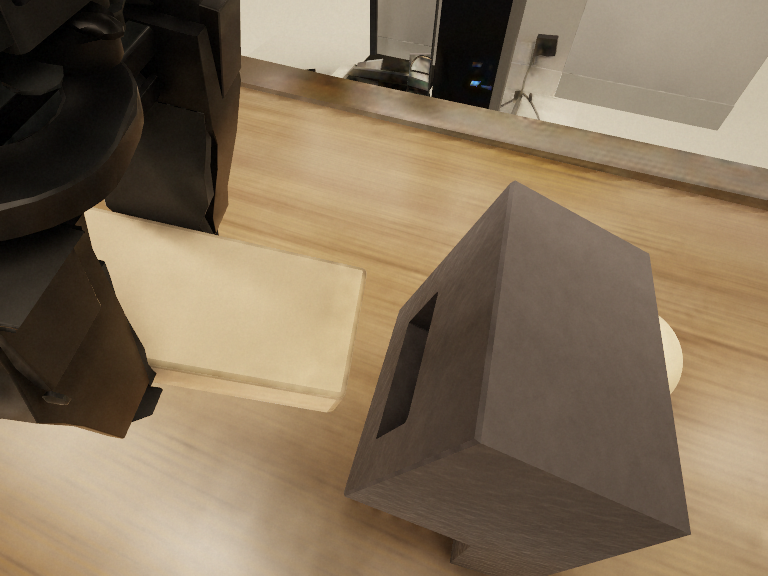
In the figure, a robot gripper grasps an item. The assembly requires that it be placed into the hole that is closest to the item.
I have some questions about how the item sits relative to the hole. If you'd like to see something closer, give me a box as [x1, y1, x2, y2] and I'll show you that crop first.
[80, 106, 550, 576]
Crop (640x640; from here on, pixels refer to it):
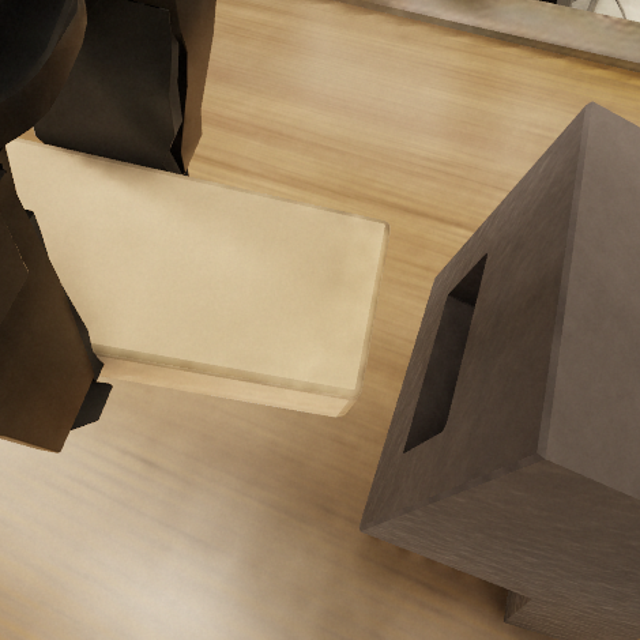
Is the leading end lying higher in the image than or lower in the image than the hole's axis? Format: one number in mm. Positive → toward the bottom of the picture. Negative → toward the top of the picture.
+0.4
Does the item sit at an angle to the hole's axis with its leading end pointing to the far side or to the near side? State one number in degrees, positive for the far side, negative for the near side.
-1
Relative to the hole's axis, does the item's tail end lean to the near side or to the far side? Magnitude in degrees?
1° to the far side
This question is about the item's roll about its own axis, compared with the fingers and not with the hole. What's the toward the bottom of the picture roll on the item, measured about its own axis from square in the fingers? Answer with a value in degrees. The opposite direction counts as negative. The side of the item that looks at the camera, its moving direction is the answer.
+6
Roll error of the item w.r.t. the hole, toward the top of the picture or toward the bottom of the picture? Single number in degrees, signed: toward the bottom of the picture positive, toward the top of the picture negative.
+5
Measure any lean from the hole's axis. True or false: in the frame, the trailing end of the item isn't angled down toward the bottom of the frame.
False
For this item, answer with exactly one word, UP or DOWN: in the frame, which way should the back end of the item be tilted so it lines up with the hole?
UP
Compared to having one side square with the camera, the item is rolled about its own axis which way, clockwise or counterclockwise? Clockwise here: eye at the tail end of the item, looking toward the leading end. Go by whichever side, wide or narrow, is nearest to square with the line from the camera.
Counterclockwise
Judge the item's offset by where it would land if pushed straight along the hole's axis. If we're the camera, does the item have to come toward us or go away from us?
away from us
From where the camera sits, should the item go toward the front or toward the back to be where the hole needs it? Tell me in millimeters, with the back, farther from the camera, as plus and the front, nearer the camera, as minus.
+2.7 mm
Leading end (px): (373, 319)
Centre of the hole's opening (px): (446, 350)
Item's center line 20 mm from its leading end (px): (249, 293)
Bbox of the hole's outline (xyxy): [402, 250, 488, 456]
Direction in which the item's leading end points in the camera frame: [0.96, 0.22, 0.15]
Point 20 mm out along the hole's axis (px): (340, 301)
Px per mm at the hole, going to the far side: 1.6
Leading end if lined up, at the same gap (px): (372, 316)
